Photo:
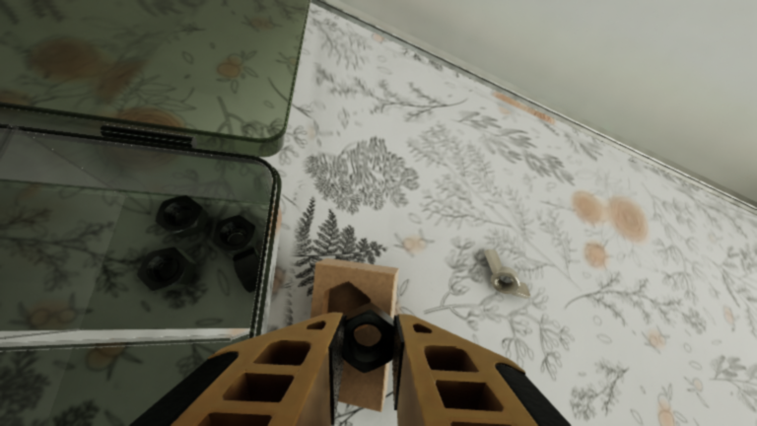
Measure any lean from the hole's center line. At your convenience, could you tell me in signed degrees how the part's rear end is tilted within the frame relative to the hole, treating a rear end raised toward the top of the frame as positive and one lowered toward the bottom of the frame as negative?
+4.6°

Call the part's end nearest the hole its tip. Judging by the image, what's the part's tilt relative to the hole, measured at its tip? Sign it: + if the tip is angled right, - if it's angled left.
-11.6°

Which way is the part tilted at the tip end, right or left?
Left

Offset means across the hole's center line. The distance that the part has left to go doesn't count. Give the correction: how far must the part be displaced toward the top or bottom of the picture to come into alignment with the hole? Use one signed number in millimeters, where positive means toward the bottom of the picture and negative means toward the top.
-4 mm

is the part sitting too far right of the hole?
yes

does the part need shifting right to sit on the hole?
no
